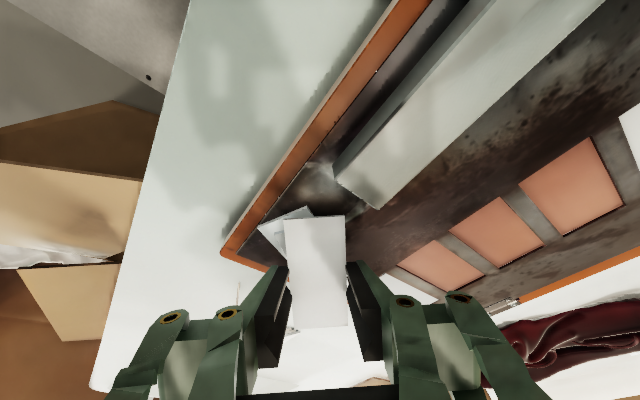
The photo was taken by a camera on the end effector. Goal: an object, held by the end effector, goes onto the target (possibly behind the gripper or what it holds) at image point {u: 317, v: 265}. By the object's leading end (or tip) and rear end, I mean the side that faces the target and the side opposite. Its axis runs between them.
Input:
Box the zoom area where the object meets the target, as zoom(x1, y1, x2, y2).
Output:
zoom(180, 100, 420, 340)
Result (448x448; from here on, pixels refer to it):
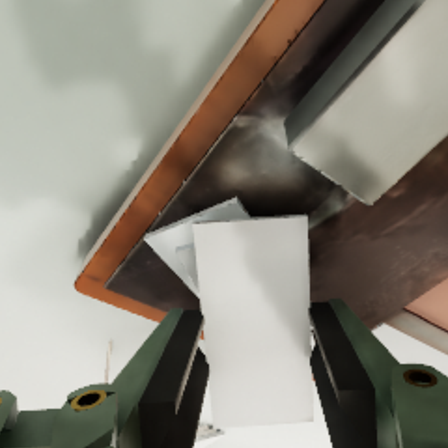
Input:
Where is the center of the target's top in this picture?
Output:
(255, 308)
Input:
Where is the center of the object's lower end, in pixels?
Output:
(257, 325)
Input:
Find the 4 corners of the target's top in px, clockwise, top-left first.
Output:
(174, 251), (278, 228), (318, 352), (239, 366)
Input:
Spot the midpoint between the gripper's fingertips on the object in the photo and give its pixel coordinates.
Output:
(258, 337)
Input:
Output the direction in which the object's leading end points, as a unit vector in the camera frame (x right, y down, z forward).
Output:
[-0.03, -0.22, 0.97]
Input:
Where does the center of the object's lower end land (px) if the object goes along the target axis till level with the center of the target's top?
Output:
(256, 287)
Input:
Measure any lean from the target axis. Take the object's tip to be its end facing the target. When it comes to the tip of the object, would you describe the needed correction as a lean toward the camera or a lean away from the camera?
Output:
Toward
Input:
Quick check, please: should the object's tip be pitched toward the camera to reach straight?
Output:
Yes
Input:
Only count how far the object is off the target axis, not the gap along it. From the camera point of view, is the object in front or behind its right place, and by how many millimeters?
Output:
In front, 12.4 mm
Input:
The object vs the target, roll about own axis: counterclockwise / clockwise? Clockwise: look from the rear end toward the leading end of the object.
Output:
clockwise
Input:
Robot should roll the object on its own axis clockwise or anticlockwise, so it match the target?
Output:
anticlockwise
